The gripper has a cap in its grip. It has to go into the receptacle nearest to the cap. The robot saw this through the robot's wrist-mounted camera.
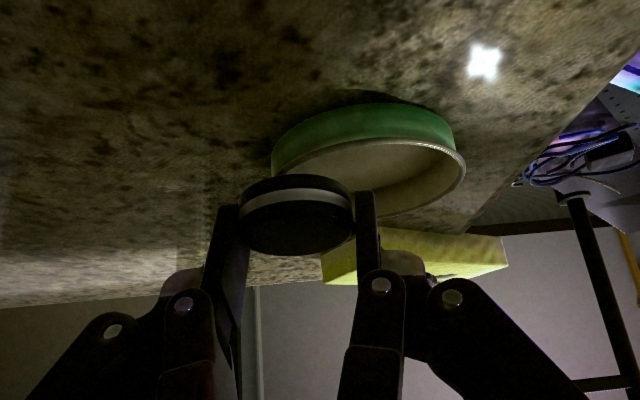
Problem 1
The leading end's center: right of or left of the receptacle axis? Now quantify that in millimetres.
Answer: Left, 26.5 mm
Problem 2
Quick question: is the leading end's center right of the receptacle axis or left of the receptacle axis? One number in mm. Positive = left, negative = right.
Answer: 26.5
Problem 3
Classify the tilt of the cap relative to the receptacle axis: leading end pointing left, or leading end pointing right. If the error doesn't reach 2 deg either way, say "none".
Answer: none
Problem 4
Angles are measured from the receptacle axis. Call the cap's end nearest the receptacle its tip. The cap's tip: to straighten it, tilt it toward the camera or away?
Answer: Toward, by 4.8°.
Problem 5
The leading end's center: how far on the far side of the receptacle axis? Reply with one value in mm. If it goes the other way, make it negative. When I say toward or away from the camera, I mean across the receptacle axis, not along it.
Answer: -8.4
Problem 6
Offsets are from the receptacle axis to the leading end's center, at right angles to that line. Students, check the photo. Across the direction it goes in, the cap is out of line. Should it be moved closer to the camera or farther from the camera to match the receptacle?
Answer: Farther
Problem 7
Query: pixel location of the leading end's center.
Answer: (294, 201)
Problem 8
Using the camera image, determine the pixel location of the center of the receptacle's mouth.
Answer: (365, 190)
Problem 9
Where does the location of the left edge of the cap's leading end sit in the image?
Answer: (239, 207)
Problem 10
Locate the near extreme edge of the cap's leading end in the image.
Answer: (287, 173)
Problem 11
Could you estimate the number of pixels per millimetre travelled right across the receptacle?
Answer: 2.6
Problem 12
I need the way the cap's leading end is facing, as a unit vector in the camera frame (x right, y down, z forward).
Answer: [-0.08, -0.89, 0.45]
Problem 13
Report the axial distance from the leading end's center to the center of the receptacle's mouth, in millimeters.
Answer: 4.6 mm
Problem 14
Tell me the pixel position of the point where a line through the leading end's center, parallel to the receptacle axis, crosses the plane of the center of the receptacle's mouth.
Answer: (293, 189)
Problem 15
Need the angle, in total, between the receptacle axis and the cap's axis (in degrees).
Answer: 4.8 deg
